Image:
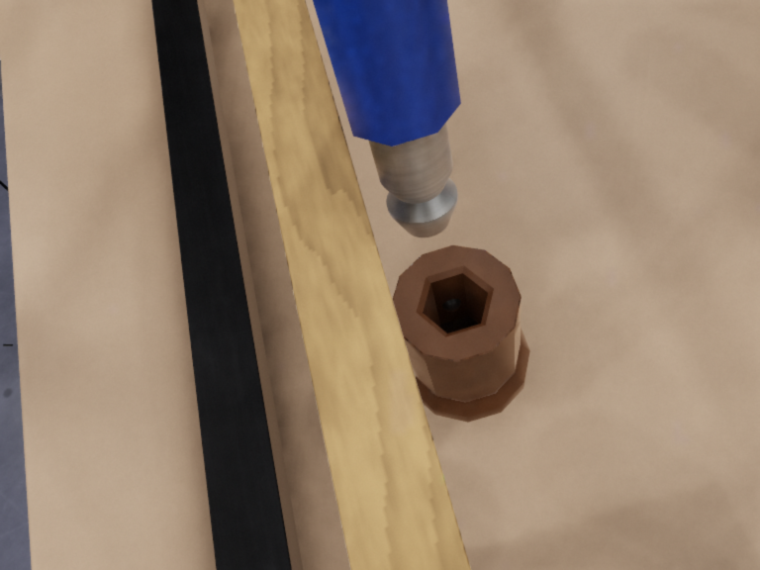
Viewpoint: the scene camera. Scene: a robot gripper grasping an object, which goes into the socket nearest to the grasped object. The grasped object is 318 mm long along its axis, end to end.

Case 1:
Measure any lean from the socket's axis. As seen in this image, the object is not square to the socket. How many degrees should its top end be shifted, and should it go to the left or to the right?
4.3 degrees, to the right
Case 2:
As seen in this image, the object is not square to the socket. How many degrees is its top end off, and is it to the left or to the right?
4.3 degrees, to the left
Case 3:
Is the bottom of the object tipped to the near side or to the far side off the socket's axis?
near side
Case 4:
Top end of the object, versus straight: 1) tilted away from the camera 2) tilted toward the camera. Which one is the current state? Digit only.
1
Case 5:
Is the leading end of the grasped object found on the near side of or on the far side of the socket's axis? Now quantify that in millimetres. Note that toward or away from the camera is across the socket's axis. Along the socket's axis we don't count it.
2 mm to the near side
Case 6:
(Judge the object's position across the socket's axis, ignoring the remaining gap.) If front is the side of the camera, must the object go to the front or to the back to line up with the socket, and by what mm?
To the back, 2 mm.
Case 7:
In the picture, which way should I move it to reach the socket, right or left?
right
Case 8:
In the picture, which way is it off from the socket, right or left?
left
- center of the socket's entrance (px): (452, 300)
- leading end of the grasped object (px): (426, 220)
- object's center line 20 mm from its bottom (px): (406, 129)
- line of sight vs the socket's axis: 26.8°
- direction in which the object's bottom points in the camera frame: [0.20, 0.61, 0.77]
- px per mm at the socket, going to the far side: 4.0
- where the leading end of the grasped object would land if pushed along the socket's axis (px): (437, 311)
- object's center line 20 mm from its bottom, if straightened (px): (418, 145)
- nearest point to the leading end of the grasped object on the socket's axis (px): (446, 208)
